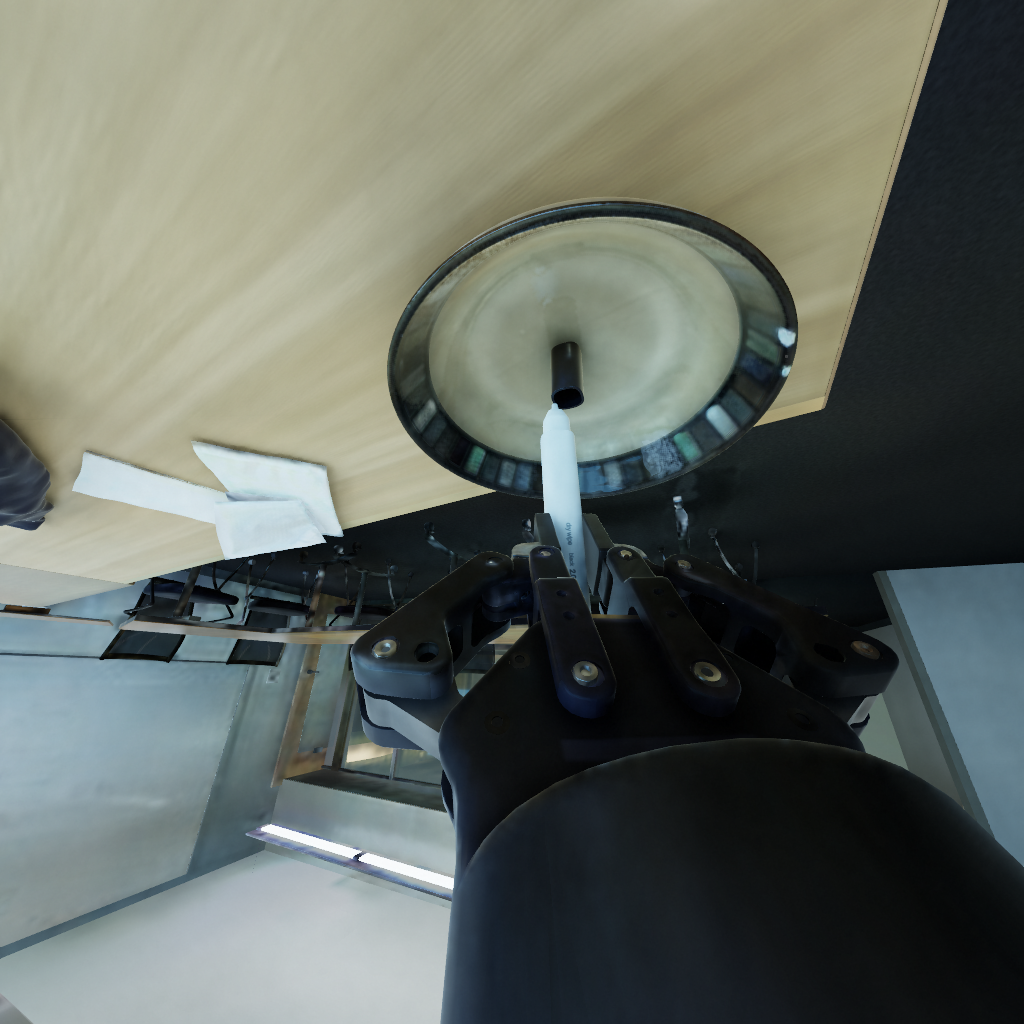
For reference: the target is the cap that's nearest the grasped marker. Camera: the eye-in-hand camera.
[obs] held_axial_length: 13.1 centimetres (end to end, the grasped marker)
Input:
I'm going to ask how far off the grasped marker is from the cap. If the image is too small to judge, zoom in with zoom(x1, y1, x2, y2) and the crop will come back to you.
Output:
zoom(490, 370, 590, 470)
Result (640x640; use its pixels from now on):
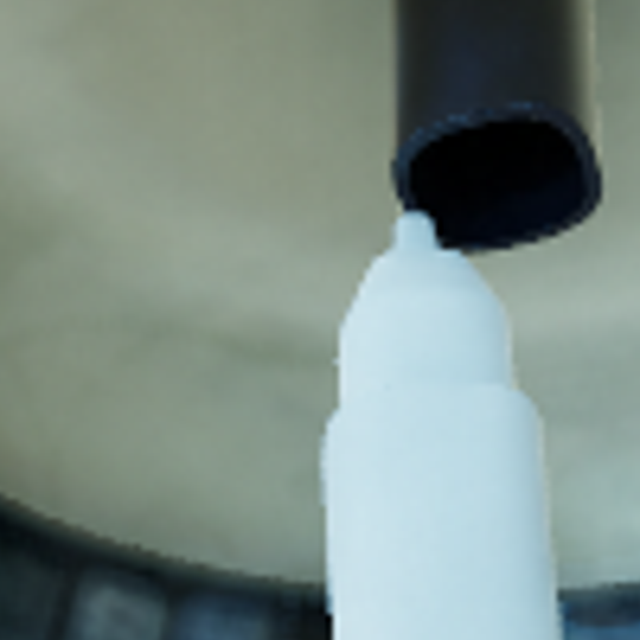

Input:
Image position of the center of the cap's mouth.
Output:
(497, 182)

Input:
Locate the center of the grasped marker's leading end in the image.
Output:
(413, 220)

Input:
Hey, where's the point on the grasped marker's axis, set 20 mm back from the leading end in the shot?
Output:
(426, 400)

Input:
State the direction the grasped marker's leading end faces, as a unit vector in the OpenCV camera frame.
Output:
[-0.01, -0.90, 0.43]

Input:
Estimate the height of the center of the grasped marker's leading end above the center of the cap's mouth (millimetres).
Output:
3.1

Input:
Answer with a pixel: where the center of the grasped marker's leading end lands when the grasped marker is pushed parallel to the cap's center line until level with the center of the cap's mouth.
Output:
(412, 193)

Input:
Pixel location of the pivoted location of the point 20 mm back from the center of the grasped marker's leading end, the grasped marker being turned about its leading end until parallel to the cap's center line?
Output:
(417, 403)

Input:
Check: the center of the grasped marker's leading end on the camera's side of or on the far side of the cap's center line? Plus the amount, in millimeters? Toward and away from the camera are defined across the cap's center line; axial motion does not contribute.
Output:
0.5 mm to the far side

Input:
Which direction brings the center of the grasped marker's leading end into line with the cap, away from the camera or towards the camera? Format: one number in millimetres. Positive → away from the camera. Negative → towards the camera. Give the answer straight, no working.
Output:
-0.5

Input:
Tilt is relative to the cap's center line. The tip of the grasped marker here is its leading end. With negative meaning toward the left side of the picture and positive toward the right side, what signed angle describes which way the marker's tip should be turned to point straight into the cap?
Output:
+2°

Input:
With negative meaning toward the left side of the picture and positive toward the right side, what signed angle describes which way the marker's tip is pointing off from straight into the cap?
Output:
-2°

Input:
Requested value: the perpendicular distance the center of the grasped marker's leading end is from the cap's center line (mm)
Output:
7.6
